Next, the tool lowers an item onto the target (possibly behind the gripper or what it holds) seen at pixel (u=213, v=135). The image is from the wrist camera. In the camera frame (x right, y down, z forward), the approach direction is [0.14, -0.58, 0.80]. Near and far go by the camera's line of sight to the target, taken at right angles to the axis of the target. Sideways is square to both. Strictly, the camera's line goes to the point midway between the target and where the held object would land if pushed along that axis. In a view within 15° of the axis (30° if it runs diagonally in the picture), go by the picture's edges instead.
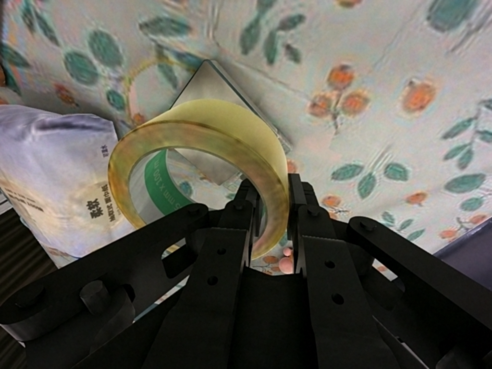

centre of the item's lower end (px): [217, 172]
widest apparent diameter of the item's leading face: 141 px
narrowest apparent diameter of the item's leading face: 115 px
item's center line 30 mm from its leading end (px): [204, 197]
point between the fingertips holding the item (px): [275, 191]
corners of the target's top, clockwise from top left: [205, 56], [279, 139], [219, 187], [152, 131]
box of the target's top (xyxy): [152, 56, 279, 187]
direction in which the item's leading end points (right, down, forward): [0.15, -0.57, 0.80]
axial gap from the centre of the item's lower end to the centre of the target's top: 72.9 mm
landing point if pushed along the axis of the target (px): [235, 134]
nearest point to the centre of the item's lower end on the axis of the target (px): [186, 171]
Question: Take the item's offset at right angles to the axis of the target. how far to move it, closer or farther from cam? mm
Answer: farther, 15.0 mm
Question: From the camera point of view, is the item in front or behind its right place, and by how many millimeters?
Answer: In front, 15.0 mm
